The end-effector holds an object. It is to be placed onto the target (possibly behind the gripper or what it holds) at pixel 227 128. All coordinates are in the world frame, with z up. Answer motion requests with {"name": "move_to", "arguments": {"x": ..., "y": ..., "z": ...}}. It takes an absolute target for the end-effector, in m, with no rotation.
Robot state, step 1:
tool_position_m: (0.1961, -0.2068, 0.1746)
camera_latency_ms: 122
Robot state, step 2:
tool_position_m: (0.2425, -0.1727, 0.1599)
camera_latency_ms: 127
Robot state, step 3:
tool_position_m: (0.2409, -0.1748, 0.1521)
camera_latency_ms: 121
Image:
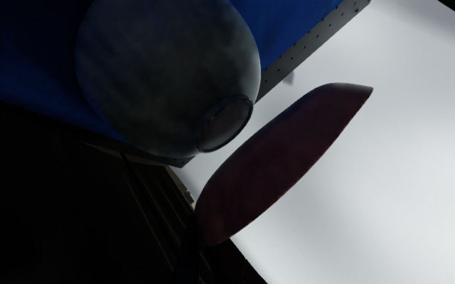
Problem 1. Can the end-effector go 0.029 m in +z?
{"name": "move_to", "arguments": {"x": 0.2409, "y": -0.1748, "z": 0.1811}}
